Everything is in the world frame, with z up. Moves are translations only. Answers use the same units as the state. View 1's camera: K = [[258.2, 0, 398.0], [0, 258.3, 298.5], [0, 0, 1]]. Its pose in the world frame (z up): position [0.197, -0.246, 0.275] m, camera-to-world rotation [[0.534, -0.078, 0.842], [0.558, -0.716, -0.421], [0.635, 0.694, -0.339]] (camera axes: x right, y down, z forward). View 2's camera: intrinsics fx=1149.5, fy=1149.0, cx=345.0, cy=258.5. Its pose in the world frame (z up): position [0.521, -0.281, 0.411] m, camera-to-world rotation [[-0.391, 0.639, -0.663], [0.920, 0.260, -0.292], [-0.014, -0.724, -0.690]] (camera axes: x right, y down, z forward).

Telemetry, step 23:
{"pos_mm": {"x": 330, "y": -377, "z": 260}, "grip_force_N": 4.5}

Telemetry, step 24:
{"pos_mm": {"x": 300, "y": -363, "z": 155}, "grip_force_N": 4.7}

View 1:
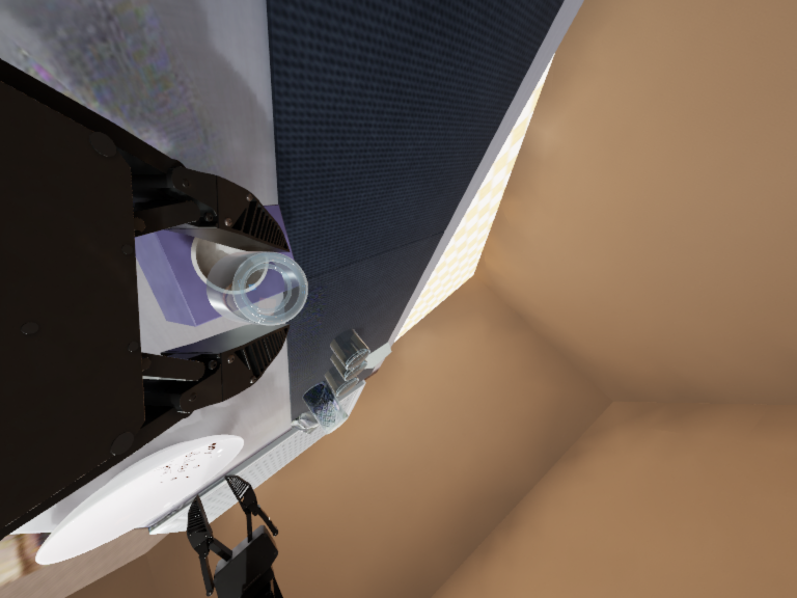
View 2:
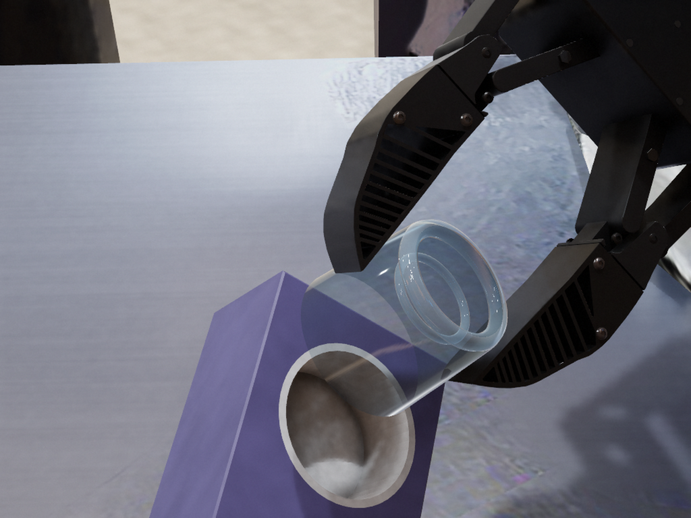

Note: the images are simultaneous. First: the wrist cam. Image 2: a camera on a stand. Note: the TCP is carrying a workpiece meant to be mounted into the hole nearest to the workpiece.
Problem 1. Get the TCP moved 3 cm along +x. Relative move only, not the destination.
{"x": 30, "y": 0, "z": 0}

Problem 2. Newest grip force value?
4.7 N
